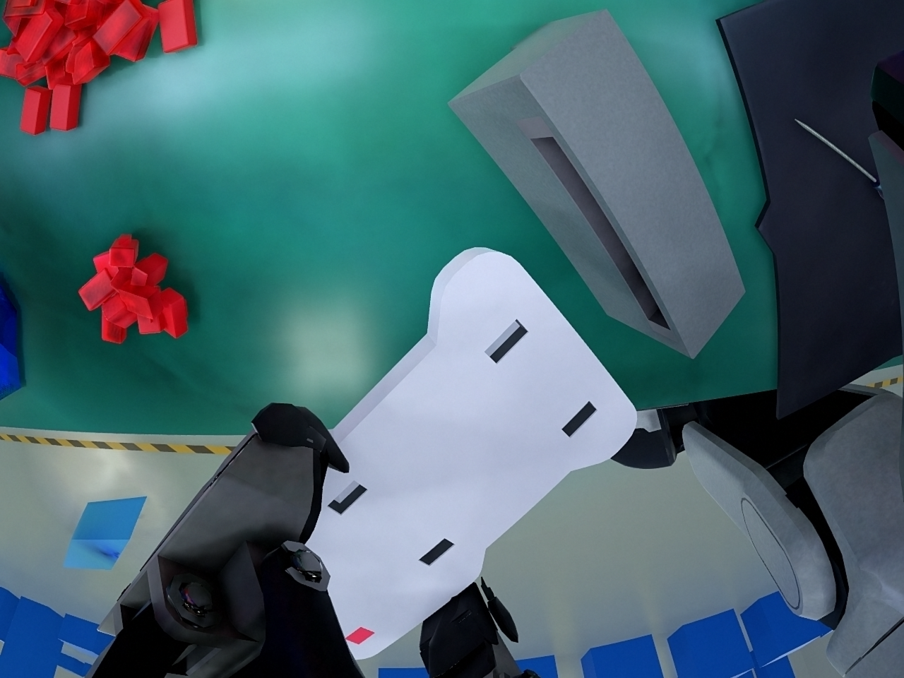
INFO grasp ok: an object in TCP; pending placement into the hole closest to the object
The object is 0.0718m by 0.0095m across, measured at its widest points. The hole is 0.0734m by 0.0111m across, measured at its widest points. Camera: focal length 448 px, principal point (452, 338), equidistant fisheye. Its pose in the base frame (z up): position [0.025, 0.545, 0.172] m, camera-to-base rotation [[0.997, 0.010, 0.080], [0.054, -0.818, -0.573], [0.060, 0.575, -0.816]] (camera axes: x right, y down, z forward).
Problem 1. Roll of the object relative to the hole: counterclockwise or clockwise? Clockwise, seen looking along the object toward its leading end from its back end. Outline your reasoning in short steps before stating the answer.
Across its leading end, its midline runs from (498, 245) to (631, 408)
Matched to the hole, that would run from (503, 247) to (625, 403)
So it's rolled about 5° counterclockwise
Answer: counterclockwise
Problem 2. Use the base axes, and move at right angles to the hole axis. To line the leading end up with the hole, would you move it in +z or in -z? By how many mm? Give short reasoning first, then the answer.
Move right ≈ -10.3 mm, along [0.69, -0.44, 0.57]
Move away from the camera ≈ 7.2 mm, along [0.20, -0.64, -0.74]
z: -10.3 × 0.57 + 7.2 × -0.74 = -11.2 mm
Answer: 11.2 mm -z
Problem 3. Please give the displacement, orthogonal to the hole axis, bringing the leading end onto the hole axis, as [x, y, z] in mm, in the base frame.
[-5.8, 0.0, -11.2]
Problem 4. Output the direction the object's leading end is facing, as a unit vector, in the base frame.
[0.69, 0.63, -0.34]
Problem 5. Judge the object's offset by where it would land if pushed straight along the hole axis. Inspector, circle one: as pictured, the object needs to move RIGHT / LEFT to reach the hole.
Left
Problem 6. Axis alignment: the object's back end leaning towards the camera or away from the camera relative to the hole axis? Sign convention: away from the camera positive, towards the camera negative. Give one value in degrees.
+1
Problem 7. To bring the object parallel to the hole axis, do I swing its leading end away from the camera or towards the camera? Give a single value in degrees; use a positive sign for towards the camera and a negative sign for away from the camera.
-1
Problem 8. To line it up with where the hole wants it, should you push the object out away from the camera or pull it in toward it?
Push out
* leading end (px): (575, 337)
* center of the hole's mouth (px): (611, 242)
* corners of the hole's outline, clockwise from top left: (530, 138), (552, 136), (671, 330), (648, 319)
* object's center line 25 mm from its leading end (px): (506, 408)
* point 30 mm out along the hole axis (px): (540, 317)
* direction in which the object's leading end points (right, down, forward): [0.70, -0.71, -0.03]
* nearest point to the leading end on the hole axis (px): (544, 313)
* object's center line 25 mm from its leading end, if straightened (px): (507, 408)
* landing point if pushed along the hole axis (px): (645, 261)
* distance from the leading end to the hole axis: 12.6 mm
